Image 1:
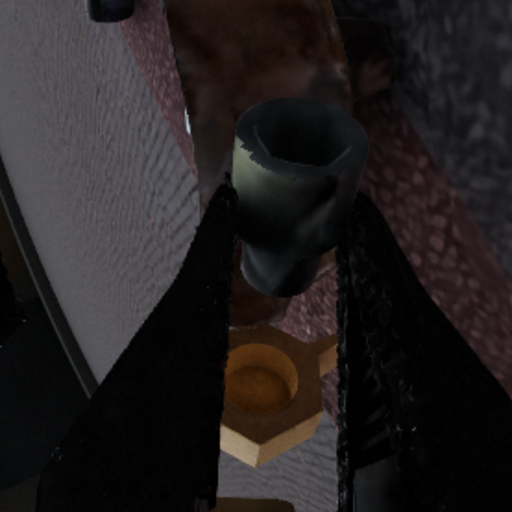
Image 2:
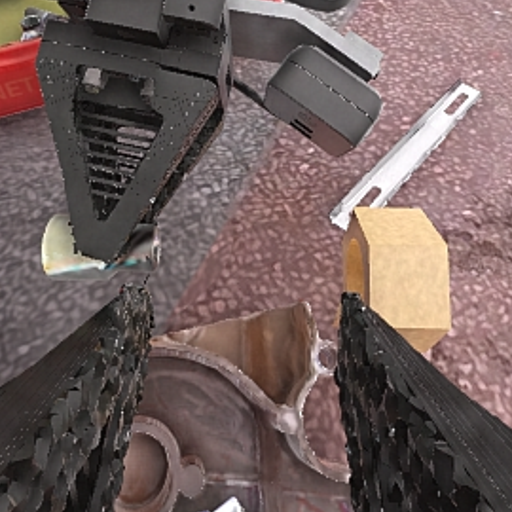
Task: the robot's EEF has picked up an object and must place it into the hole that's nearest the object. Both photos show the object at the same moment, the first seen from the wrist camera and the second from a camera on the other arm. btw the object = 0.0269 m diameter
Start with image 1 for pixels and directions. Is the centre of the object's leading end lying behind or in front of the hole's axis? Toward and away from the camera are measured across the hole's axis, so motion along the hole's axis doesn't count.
In front
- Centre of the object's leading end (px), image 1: (279, 268)
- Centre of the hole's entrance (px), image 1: (258, 377)
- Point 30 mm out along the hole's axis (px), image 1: (264, 339)
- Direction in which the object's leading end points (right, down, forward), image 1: [-0.15, 0.70, 0.70]
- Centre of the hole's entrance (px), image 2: (354, 277)
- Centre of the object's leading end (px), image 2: (156, 247)
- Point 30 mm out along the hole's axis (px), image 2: (281, 275)
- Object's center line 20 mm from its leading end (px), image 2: (108, 246)
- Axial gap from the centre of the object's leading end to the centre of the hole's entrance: 82 mm
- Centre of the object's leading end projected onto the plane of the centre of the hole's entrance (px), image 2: (354, 253)
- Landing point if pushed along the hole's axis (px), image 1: (256, 400)
